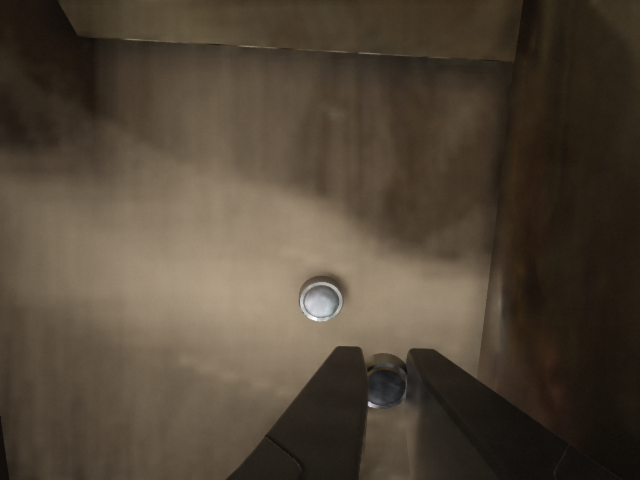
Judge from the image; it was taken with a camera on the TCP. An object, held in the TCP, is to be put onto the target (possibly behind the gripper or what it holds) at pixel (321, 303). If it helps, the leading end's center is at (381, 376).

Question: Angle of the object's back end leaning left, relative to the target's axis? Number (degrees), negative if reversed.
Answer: 0
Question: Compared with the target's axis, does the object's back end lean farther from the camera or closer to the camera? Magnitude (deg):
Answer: 0°
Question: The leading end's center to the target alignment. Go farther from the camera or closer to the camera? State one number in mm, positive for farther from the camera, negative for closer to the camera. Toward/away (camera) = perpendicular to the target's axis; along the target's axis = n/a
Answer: -2.9
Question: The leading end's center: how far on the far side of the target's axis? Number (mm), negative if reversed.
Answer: 2.9
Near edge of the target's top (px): (318, 282)
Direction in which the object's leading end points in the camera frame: [-0.01, -0.33, 0.94]
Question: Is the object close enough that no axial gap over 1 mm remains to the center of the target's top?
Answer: No
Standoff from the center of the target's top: 24.6 mm
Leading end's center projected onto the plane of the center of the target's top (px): (368, 311)
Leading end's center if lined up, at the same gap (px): (324, 367)
